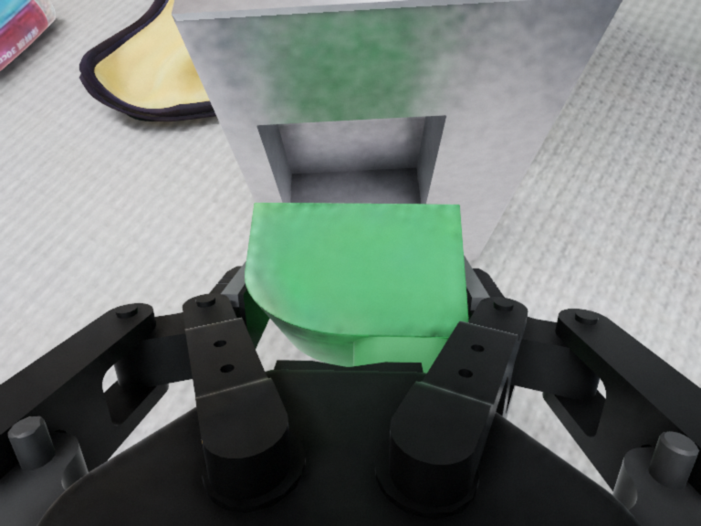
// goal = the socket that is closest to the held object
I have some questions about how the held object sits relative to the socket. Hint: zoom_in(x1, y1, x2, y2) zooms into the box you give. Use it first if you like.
zoom_in(110, 0, 510, 400)
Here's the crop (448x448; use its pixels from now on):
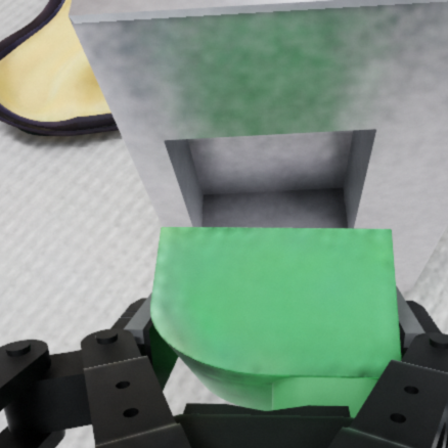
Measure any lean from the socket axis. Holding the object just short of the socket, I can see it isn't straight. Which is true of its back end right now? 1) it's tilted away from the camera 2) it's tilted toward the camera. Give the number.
1
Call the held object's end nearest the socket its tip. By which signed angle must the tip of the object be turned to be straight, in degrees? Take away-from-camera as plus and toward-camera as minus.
+3.2°
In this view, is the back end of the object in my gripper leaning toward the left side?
Yes
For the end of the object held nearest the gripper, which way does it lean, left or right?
left
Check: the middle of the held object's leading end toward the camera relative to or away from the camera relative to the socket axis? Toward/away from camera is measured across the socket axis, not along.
Away
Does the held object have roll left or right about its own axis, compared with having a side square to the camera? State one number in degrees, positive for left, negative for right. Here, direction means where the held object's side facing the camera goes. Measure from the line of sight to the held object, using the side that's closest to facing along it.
+1.7
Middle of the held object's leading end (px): (277, 275)
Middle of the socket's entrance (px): (273, 200)
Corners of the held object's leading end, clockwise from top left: (160, 226), (391, 228), (357, 309), (200, 306)
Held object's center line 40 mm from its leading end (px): (274, 396)
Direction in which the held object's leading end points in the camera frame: [0.03, -0.93, 0.37]
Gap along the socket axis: 29.7 mm
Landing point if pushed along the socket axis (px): (273, 202)
